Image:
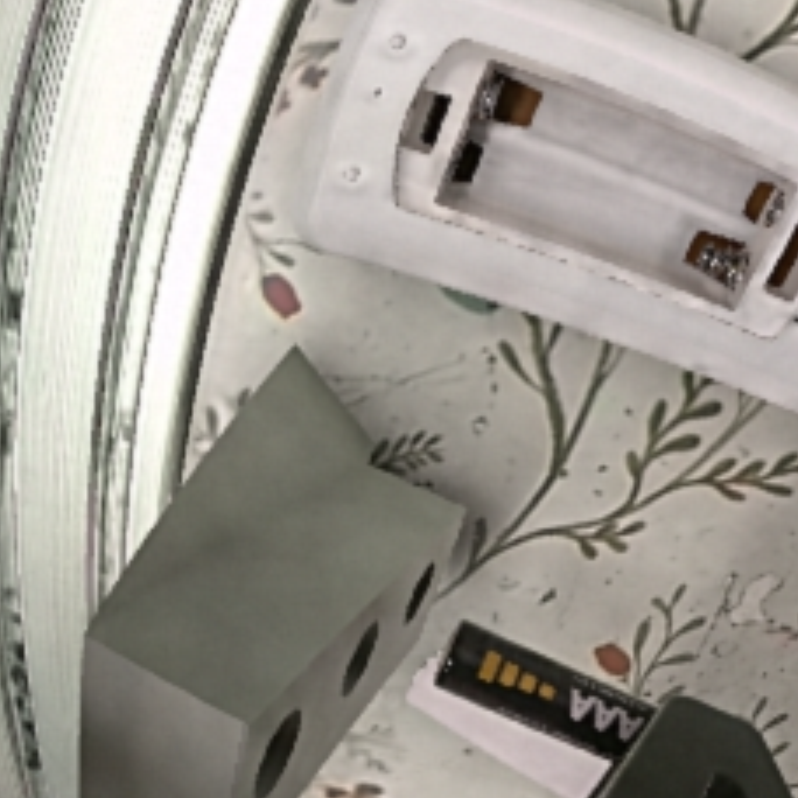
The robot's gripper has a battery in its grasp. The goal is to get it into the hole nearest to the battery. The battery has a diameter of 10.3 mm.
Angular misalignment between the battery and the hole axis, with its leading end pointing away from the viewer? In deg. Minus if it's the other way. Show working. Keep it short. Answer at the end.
If it were straight, the battery would be seen about 83° from end-on
It's seen about 94° from end-on
Its rear end leans 94 - 83 = 11° away from the viewer, so its leading end points toward the viewer
Answer: -11

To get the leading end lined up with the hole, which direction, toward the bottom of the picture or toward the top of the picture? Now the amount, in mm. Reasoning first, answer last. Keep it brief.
Leading end at [444, 650], hole at [360, 659]
Gap along the axis ≈ 10.2 mm
Pushed straight in, it lands at [379, 619]
Its miss has a component of 43.8 px toward the top of the picture
Scale that way ≈ 7.26 px/mm
Offset = 43.8 / 7.26 = 6.0 mm
Answer: 6.0 mm down

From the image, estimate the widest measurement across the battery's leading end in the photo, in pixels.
75

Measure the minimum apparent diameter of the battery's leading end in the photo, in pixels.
5

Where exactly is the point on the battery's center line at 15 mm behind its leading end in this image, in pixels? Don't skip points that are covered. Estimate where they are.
[542, 693]

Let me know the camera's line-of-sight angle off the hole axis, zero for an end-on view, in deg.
78

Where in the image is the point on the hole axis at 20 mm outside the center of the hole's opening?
[491, 720]
